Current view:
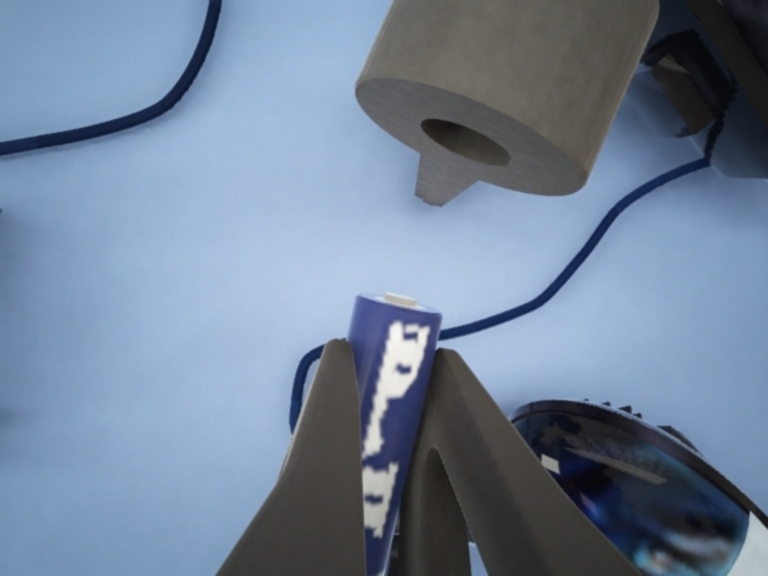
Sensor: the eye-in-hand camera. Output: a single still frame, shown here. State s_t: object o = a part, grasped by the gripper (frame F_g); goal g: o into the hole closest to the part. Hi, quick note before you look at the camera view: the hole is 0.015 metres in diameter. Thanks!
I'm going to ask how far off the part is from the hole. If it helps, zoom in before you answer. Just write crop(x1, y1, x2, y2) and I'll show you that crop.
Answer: crop(140, 110, 600, 570)
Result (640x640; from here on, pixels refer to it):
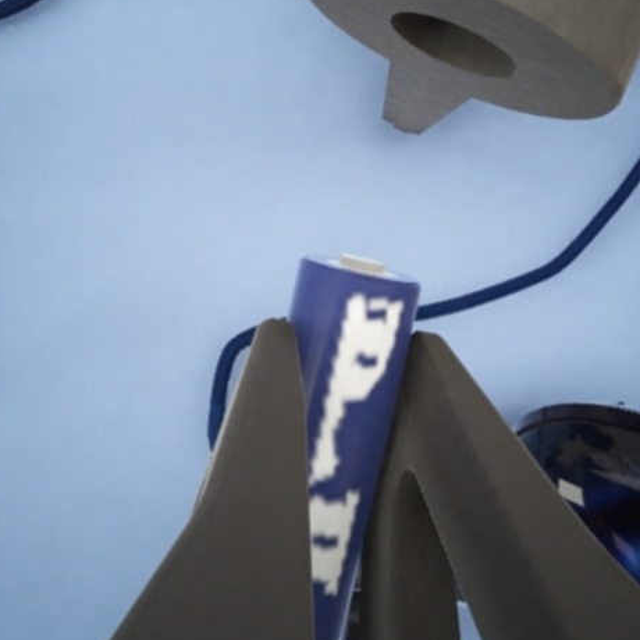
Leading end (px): x=363, y=259
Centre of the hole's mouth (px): x=453, y=46
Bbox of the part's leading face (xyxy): [302, 245, 424, 274]
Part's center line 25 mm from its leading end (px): x=315, y=474
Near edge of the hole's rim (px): x=461, y=26
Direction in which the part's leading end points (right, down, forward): [0.21, -0.97, -0.08]
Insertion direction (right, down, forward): [0.40, -0.91, 0.03]
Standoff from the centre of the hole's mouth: 26 mm
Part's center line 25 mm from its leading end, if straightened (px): x=271, y=466
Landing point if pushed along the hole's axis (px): x=455, y=50
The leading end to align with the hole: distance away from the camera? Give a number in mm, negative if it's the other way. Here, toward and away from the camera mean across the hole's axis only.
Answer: -1
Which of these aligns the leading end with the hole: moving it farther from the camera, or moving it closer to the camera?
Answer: Closer
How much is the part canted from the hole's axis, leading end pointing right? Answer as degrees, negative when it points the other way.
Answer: -11
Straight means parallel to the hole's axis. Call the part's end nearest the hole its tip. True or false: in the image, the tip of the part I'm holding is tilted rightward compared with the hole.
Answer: False
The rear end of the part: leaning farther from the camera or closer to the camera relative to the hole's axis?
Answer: Farther
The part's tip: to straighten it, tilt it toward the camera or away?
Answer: Away, by 6°.
